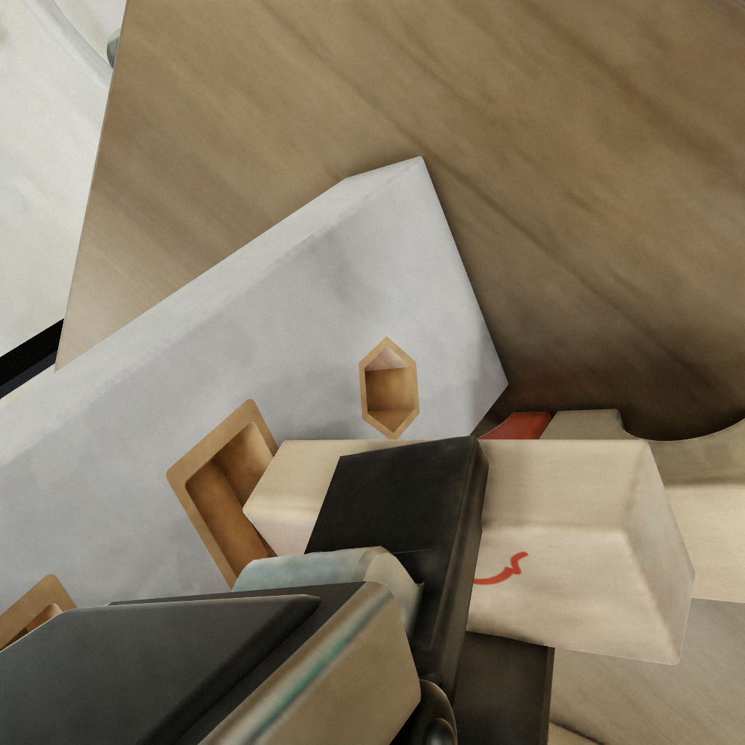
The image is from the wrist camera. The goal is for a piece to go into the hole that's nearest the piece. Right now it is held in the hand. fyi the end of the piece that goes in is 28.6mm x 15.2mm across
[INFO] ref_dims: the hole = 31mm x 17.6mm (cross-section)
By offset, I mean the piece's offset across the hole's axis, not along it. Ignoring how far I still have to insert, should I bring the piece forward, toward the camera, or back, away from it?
I should bring it forward.

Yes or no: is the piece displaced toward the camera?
No

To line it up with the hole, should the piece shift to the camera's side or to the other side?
the camera's side

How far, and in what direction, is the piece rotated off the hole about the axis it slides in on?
12 degrees counterclockwise

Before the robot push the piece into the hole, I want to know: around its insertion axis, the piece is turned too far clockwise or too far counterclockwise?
Too far counterclockwise

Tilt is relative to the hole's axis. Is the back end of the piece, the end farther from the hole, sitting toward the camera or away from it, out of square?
Away from it

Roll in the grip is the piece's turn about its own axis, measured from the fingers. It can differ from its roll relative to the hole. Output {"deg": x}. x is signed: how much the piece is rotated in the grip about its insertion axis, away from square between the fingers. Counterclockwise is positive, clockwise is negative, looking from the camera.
{"deg": 3}

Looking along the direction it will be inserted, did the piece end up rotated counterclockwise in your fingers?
Yes
